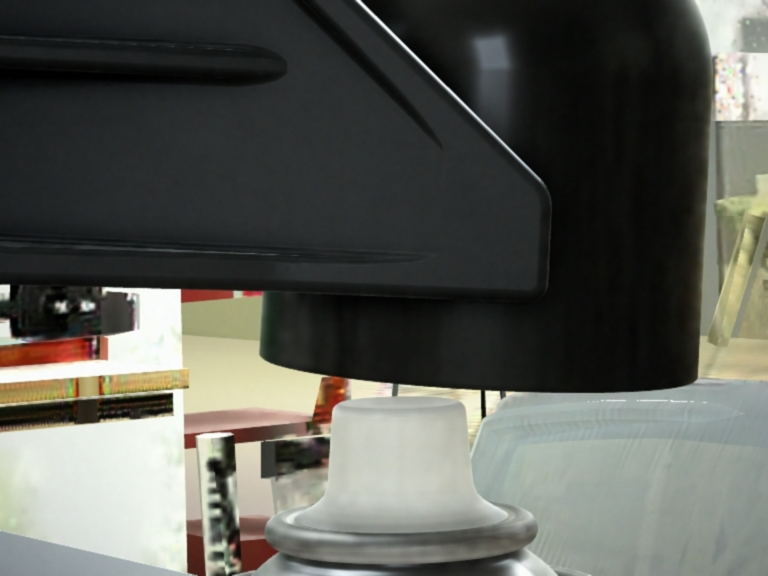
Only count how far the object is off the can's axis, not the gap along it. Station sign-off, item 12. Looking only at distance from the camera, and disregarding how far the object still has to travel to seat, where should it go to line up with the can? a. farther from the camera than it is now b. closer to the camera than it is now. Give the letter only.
a
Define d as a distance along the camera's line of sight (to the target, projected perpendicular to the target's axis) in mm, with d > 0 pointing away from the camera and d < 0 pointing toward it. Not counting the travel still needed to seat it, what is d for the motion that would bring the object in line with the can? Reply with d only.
2
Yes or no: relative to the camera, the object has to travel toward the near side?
No
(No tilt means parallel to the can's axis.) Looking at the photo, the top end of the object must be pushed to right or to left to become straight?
left
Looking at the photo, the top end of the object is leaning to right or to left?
right
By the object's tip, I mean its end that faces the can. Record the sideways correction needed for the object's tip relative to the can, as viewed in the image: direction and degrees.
Right, 4°
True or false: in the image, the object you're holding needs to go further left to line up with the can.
True
